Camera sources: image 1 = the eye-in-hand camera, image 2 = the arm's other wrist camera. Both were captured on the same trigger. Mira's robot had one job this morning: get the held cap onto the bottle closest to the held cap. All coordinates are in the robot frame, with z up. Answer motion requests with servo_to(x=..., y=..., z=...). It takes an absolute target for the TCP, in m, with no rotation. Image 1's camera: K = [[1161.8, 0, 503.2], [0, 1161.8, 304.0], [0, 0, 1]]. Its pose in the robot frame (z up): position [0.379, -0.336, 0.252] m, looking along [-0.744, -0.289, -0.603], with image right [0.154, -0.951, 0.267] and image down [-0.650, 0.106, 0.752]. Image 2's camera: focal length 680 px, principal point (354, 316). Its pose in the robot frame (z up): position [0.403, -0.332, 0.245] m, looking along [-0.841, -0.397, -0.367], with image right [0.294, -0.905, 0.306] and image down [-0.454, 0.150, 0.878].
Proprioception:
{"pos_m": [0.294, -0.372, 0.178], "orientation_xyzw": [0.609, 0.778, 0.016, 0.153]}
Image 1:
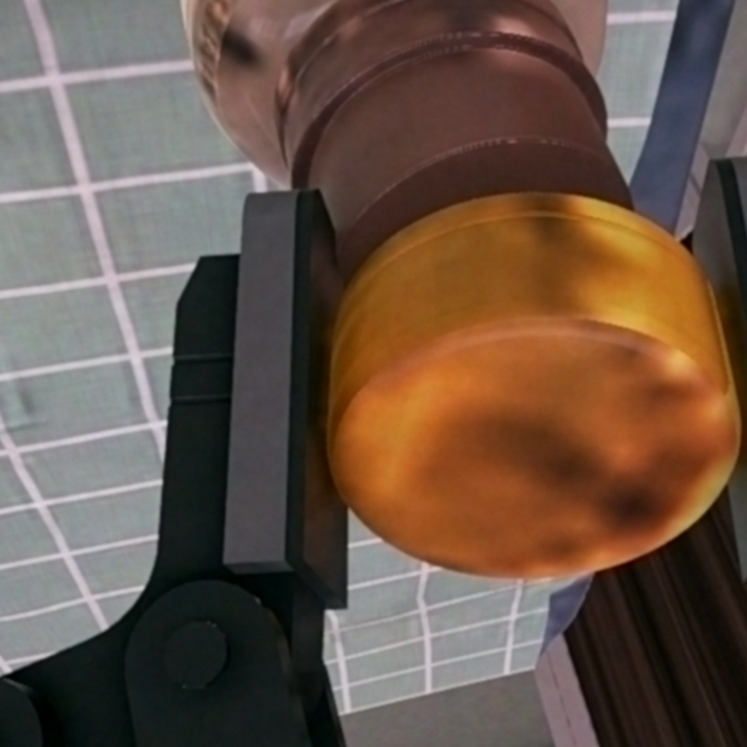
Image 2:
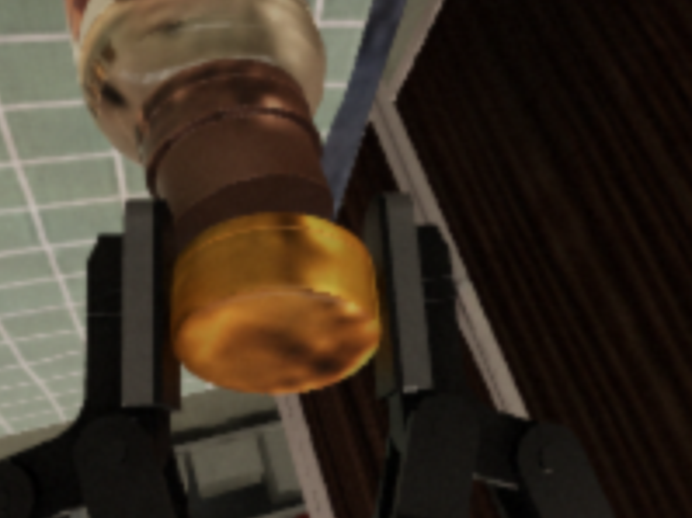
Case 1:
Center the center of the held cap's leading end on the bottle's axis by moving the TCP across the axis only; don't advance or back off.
servo_to(x=0.294, y=-0.371, z=0.178)
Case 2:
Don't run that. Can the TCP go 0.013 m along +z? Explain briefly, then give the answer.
Now at [0.294, -0.372, 0.178]
Move by [0.000, 0.000, 0.013]
x: 0.294 + 0.000 = 0.294
y: -0.372 + 0.000 = -0.372
z: 0.178 + 0.013 = 0.191
Answer: servo_to(x=0.294, y=-0.372, z=0.191)
